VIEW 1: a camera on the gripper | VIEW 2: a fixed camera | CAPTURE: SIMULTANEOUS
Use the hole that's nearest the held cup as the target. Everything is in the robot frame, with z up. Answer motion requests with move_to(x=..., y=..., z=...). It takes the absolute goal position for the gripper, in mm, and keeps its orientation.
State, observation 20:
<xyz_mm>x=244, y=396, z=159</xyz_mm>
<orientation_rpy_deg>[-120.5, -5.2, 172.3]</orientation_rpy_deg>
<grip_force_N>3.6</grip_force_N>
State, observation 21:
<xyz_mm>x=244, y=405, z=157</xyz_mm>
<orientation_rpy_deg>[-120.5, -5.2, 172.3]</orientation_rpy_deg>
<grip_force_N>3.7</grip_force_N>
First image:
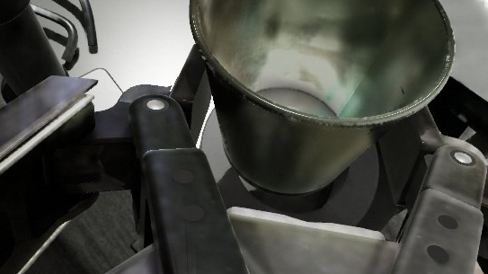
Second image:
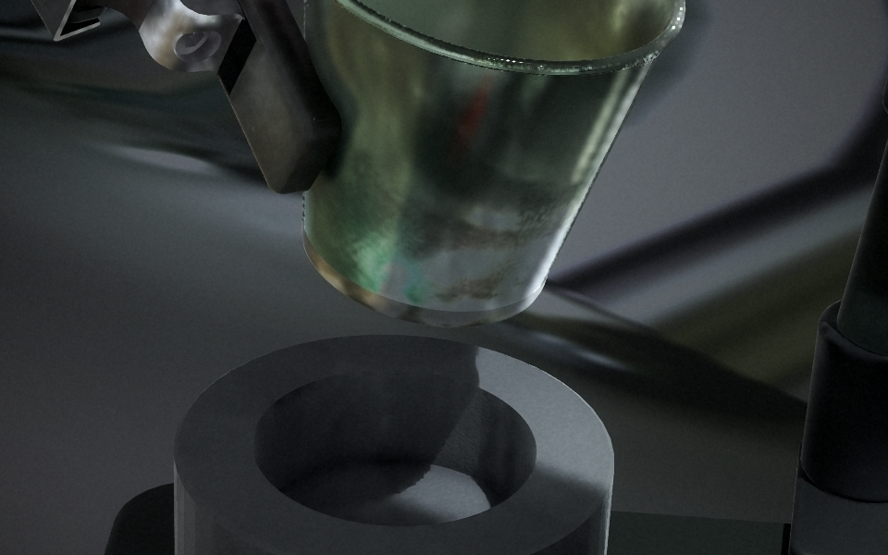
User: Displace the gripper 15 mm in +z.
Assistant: move_to(x=244, y=405, z=172)
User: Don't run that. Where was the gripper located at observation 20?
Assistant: x=244, y=396, z=159
